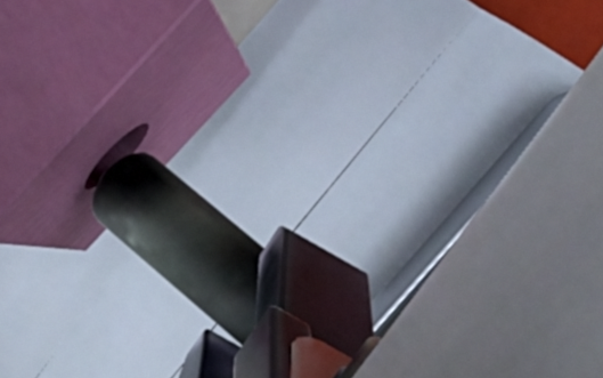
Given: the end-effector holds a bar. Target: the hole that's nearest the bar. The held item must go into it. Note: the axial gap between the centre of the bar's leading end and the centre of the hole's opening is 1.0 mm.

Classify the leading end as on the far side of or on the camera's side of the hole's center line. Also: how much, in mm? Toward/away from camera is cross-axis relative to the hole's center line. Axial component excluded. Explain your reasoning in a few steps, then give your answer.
Leading end at (108, 173), hole at (117, 156)
Gap along the axis ≈ 1.0 mm
Pushed straight in, it lands at (104, 169)
Its miss has a component of 0.3 px towards the camera
Scale that way ≈ 1.22 px/mm
Offset = 0.3 / 1.22 = 0.2 mm
Answer: camera's side, 0.2 mm
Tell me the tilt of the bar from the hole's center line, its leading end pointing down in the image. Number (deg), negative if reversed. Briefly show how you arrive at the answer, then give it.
Leading end at (108, 173)
30 mm back along its center line: (232, 278)
If it were straight, that would be at (227, 288)
The difference has a component of 10.6 px up in the image
At about 5.71 px/mm, that's 10.6 / 5.71 = 1.9 mm
Its tail end leans asin(1.9 / 30) = 4° that way, so its leading end points down in the image
Answer: 4
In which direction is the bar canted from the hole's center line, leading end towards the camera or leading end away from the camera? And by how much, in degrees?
away, 6°
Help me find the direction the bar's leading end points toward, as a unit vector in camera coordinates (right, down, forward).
[-0.75, -0.60, 0.27]
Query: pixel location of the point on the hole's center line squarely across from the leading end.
(120, 160)
